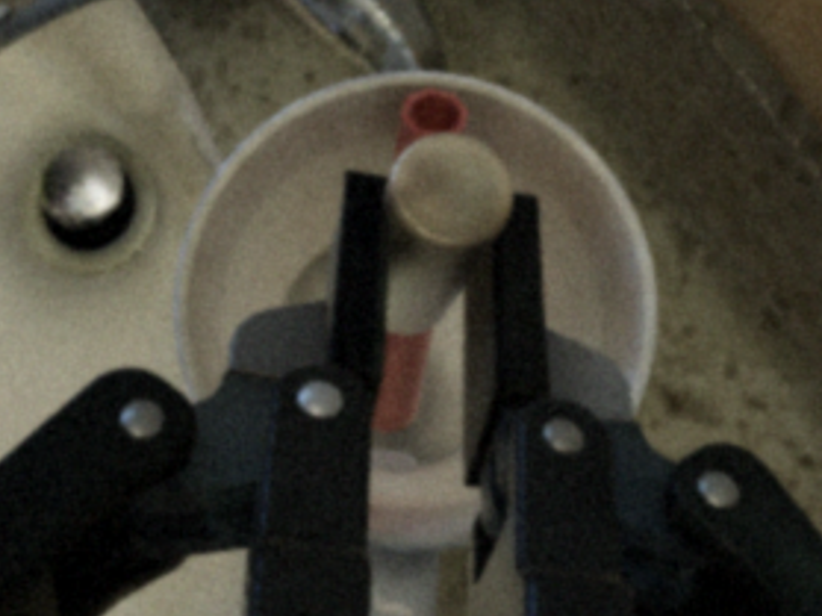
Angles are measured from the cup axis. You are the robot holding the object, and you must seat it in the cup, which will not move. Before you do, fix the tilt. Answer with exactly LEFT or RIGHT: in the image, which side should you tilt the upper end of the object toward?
LEFT

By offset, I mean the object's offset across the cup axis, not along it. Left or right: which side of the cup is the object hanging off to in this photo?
left

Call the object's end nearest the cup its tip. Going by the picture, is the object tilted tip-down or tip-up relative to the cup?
tip-down

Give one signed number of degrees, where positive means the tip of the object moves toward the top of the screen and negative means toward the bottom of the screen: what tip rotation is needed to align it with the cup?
8
